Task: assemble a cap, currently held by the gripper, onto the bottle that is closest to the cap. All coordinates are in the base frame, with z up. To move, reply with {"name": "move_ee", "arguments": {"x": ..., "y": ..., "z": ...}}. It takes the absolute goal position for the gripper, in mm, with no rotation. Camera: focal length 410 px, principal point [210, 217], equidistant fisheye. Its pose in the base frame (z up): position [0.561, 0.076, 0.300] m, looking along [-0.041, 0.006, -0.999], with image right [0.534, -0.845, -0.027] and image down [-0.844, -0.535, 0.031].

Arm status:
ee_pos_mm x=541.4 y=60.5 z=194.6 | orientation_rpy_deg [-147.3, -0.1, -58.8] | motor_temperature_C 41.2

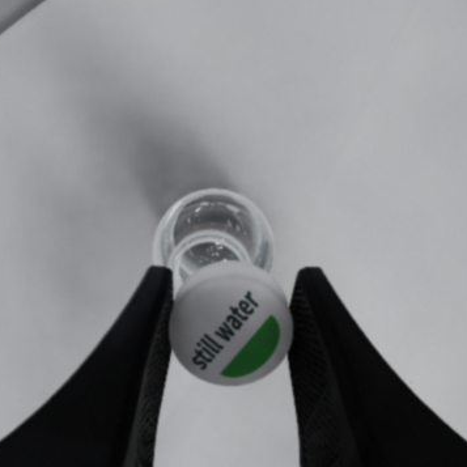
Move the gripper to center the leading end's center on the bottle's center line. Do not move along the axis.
{"name": "move_ee", "arguments": {"x": 544.6, "y": 70.0, "z": 194.6}}
